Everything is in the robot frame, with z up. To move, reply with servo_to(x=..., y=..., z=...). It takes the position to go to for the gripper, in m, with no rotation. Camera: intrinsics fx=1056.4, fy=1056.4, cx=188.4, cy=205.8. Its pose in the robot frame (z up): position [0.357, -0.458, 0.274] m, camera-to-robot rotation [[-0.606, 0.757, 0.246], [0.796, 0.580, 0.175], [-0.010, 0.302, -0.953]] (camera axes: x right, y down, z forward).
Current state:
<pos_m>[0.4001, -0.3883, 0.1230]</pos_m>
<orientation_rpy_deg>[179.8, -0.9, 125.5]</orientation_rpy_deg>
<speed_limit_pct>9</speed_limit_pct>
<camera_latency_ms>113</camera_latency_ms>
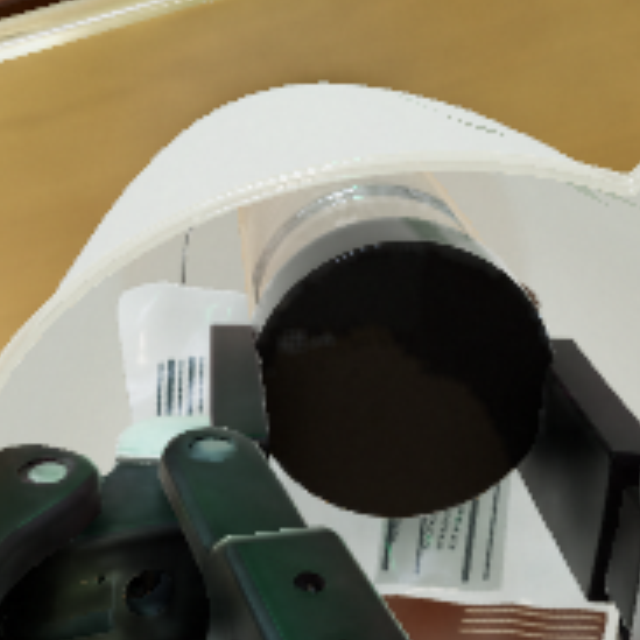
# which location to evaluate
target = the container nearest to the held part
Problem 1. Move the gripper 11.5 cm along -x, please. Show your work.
Now at [0.4001, -0.3883, 0.1230]
Move by [-0.1150, 0.0000, 0.0000]
x: 0.4001 - 0.1150 = 0.2851
y: -0.3883 + 0.0000 = -0.3883
z: 0.1230 + 0.0000 = 0.1230
So: servo_to(x=0.2851, y=-0.3883, z=0.1230)
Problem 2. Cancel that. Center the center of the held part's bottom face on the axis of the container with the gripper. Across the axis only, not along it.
servo_to(x=0.3994, y=-0.3884, z=0.1230)
